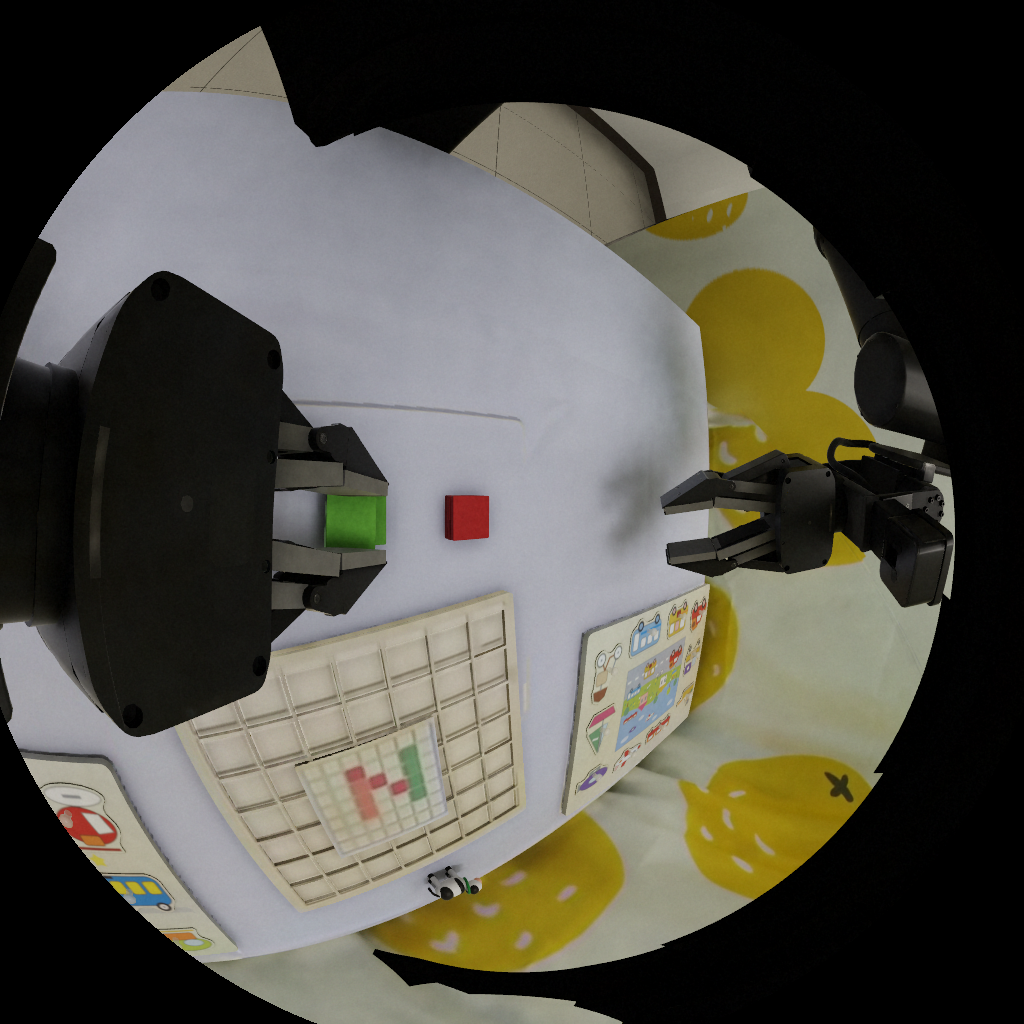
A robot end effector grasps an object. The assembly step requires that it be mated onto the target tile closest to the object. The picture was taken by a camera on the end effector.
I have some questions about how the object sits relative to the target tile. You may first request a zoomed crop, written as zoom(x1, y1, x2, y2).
zoom(260, 430, 420, 590)
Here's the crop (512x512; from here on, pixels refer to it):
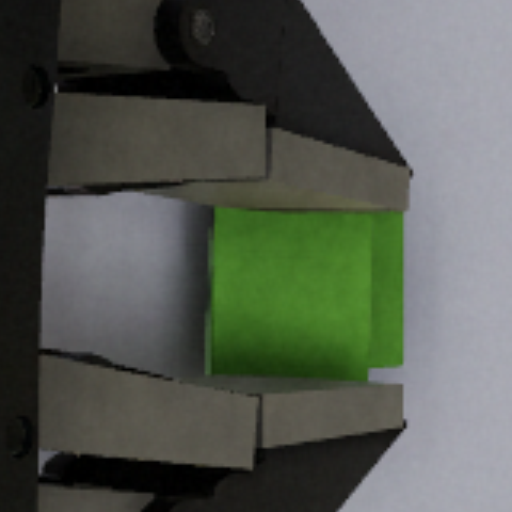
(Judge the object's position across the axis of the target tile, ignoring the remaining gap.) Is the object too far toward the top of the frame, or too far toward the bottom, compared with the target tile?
Too far toward the bottom
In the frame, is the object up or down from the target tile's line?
It's down from the line in the frame.
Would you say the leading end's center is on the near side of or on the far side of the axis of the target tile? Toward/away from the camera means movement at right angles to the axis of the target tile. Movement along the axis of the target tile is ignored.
near side
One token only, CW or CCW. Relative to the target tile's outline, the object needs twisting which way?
CCW
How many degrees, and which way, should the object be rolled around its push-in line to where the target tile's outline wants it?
4° counterclockwise.
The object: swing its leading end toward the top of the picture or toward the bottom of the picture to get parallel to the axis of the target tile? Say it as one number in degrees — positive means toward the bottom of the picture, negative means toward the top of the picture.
-5
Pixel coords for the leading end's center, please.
[286, 294]
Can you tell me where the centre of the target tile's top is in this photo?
[329, 288]
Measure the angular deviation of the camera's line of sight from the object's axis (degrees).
21°
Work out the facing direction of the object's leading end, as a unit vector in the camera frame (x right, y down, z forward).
[-0.72, 0.03, 0.70]
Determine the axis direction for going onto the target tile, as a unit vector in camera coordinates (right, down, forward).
[-0.65, -0.05, 0.76]
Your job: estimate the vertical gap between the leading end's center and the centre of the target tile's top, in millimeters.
5.5 mm
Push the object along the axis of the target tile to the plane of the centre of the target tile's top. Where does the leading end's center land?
[277, 292]
